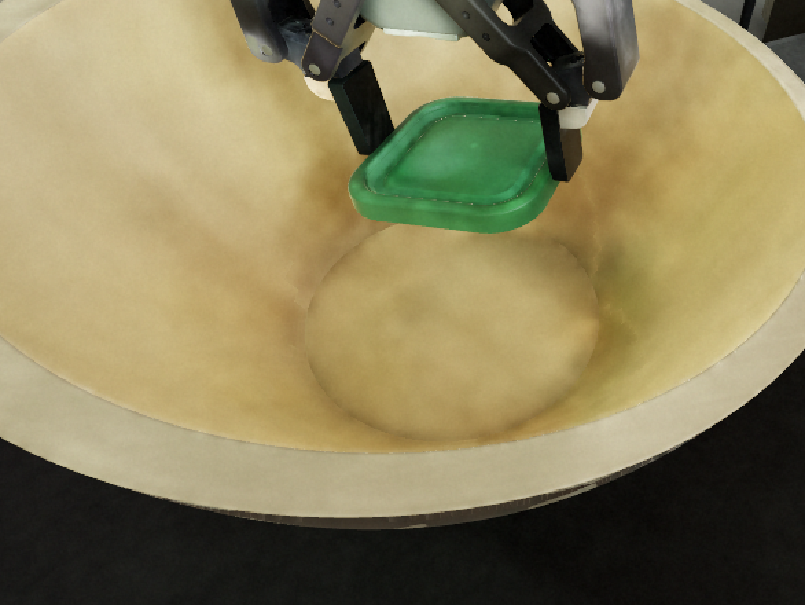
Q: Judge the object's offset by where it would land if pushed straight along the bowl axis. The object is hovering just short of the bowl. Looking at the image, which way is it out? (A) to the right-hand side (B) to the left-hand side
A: A
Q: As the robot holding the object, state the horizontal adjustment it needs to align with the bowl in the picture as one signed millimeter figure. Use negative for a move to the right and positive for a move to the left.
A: +4 mm
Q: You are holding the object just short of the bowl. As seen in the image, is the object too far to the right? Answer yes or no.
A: Yes
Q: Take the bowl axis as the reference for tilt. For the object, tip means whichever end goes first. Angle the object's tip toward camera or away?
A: away
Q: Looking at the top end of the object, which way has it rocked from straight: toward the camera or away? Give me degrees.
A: Away from the camera, 4°
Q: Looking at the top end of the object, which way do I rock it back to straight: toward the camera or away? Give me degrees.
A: Toward the camera, 4°
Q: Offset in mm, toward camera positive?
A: -13 mm
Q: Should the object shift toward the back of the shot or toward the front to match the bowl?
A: Toward the front
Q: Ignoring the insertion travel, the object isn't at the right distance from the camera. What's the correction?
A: Bring it closer to the camera.
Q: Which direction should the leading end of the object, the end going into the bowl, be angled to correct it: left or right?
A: left
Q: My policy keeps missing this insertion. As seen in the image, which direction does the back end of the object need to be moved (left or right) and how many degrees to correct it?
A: Right, 13 degrees
